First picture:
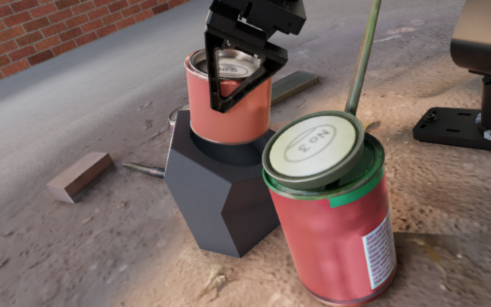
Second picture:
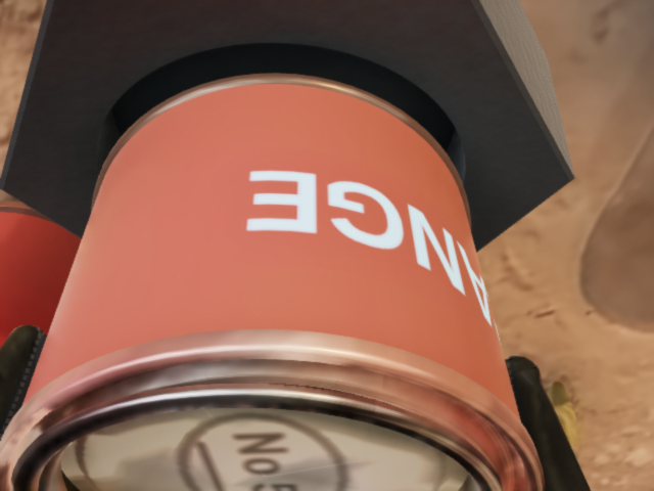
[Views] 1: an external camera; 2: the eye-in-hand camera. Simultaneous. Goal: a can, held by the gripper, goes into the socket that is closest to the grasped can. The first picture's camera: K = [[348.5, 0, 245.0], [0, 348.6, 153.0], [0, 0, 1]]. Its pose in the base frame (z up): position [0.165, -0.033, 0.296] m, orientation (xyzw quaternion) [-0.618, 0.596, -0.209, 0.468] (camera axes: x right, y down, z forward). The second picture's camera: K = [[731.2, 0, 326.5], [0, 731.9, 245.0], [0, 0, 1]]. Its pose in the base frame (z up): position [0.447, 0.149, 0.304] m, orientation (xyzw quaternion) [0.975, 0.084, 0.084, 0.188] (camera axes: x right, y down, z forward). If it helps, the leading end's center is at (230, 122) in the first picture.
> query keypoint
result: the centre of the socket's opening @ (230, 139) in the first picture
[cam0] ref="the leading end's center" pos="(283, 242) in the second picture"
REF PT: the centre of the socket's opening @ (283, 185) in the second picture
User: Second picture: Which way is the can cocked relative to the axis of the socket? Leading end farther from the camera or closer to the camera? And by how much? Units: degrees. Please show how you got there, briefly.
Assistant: If it were straight, the can would be seen about 57° from end-on
It's seen about 41° from end-on
Its tail end leans 57 - 41 = 16° closer to the camera, so its leading end points farther from the camera
Final answer: 16 deg farther
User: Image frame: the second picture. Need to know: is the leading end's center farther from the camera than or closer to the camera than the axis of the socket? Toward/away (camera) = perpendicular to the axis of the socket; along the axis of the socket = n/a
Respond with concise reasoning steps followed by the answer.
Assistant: The second picture: leading end at (283, 242), socket at (283, 185)
The first picture: leading end at (230, 122), socket at (230, 139)
Let g be the gap along the axis, d the offset away from the second picture's camera, and s the offset to the right in the second picture
s ≈ 0.6 mm
In the second picture it looks 12.2 mm out along the axis: 0.79 g + 0.61 d = 12.2
In the first picture it looks -5.6 mm across the axis (right is positive): 0.99 d - 0.1 s = -5.6
Solving: g = 19.8 mm, d = -5.6 mm
Final answer: Closer
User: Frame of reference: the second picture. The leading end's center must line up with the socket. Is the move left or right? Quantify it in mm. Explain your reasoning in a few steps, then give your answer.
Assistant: Leading end at (283, 242), socket at (283, 185)
Gap along the axis ≈ 19.7 mm
Pushed straight in, it lands at (286, 170)
Its miss has a component of 2.4 px right
Scale that way ≈ 4.32 px/mm
Offset = 2.4 / 4.32 = 0.6 mm
Final answer: 0.6 mm left
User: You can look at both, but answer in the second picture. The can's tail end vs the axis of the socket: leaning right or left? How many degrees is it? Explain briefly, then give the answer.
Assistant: Leading end at (283, 242)
50 mm back along its center line: (270, 444)
If it were straight, that would be at (272, 478)
The difference has a component of 4.0 px left
At about 5.9 px/mm, that's 4.0 / 5.9 = 0.7 mm
Its tail end leans asin(0.7 / 50) = 1° that way, so its leading end points right
Final answer: 1 deg left
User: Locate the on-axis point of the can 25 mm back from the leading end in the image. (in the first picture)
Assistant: (230, 100)
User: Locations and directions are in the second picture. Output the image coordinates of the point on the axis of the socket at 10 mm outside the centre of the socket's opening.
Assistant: (281, 219)
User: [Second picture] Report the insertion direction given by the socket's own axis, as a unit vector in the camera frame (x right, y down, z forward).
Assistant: [0.00, -0.84, 0.54]
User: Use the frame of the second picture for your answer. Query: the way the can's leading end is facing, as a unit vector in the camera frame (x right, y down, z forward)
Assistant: [0.00, -0.66, 0.75]
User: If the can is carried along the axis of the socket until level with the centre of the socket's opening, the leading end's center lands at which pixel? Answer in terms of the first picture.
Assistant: (225, 137)
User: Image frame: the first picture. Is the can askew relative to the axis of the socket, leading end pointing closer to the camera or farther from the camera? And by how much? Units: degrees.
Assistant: 2 deg farther
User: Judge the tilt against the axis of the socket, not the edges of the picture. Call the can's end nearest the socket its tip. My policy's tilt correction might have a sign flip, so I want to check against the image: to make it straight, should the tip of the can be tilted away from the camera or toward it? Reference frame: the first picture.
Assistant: The tip should be tilted toward the camera.
